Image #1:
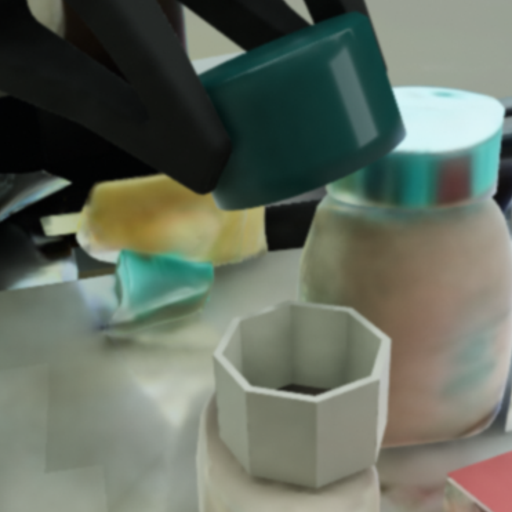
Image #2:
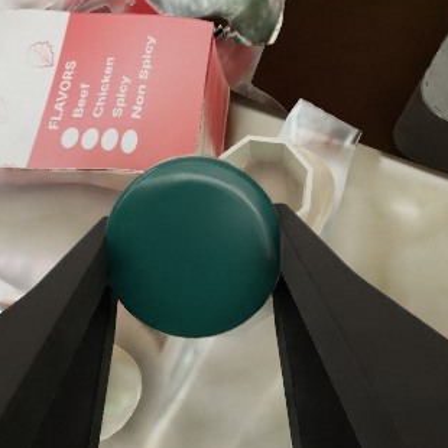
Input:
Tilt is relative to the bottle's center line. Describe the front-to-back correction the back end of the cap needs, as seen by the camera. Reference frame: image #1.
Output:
Leaning toward the camera

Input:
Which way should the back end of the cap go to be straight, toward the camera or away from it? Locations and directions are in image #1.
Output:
Toward the camera, by 12°.

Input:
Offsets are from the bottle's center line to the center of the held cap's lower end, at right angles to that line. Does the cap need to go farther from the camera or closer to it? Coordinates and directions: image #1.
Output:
Closer to the camera, by 24 mm.

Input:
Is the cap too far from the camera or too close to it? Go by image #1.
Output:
Too far from the camera, by 24 mm.

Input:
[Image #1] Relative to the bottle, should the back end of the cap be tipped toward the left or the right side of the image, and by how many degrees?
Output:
Toward the right side, 20 degrees

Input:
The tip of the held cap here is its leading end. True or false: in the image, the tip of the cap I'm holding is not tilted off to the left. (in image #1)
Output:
True

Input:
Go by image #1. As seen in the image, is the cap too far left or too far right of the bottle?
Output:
Too far right

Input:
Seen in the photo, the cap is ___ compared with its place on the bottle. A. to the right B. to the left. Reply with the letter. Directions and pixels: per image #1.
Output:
A
